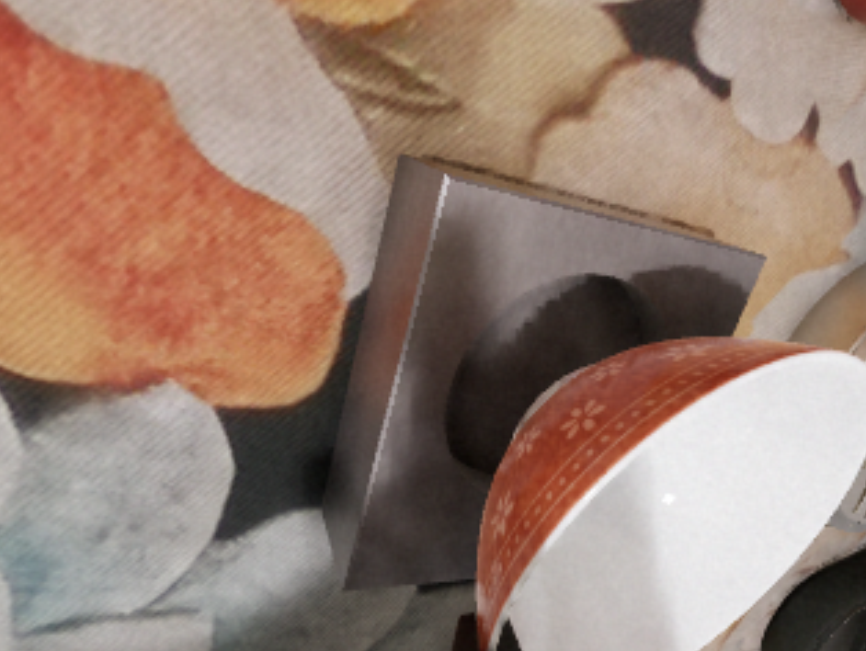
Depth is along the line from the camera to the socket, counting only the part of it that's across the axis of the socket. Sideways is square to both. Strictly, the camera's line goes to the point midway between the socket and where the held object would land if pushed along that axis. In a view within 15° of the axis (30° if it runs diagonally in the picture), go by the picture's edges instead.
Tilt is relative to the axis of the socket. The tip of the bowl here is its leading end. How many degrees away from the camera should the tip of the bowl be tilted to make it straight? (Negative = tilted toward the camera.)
9°

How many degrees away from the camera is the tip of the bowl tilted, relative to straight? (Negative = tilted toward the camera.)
-9°

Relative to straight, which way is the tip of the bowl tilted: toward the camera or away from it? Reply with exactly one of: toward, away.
toward

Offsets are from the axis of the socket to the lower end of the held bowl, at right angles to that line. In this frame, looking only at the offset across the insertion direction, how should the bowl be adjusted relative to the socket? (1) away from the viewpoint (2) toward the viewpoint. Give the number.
2

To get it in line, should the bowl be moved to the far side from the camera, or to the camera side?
To the camera side, 7.6 mm.

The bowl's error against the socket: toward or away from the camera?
Away

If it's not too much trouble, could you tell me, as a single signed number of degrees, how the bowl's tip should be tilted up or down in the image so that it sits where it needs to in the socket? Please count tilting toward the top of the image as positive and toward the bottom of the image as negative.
-2°

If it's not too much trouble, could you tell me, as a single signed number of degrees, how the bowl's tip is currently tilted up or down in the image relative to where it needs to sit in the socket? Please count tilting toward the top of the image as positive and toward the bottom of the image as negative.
+2°

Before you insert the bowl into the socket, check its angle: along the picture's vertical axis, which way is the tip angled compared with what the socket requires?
Up

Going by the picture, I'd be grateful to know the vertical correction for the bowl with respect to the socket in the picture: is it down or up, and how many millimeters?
Up, 4.4 mm

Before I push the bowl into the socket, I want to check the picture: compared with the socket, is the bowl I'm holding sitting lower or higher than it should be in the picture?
lower
